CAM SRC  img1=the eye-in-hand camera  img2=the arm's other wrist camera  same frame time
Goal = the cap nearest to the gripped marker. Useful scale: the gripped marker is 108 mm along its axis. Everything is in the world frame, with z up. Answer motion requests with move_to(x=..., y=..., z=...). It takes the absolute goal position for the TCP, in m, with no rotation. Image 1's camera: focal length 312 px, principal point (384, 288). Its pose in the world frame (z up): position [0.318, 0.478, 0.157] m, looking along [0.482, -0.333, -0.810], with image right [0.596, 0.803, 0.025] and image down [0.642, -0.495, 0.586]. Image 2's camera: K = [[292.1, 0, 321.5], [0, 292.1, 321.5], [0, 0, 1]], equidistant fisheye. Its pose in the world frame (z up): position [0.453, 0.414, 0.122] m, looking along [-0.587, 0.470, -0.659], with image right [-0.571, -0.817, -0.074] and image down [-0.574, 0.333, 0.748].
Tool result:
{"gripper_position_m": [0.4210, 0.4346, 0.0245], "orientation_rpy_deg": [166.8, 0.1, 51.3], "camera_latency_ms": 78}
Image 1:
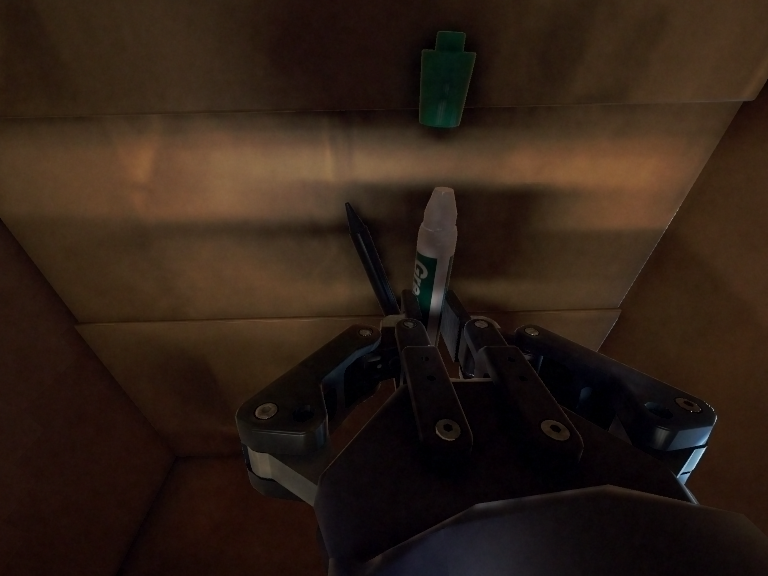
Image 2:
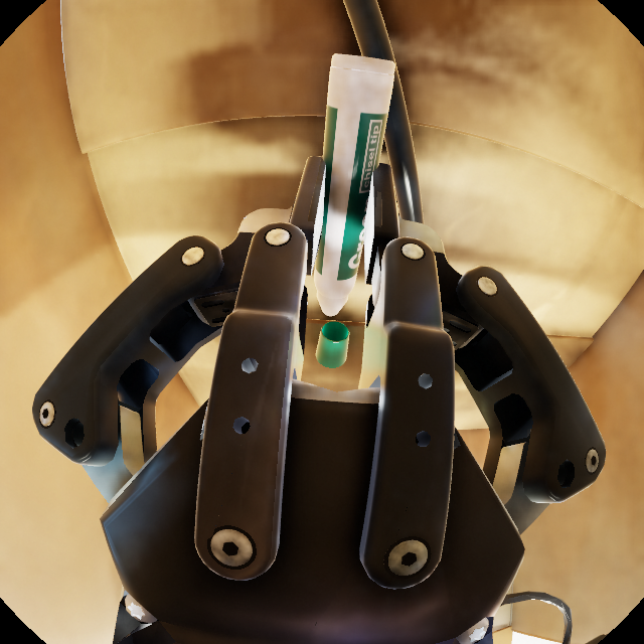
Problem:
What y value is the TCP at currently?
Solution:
0.4346
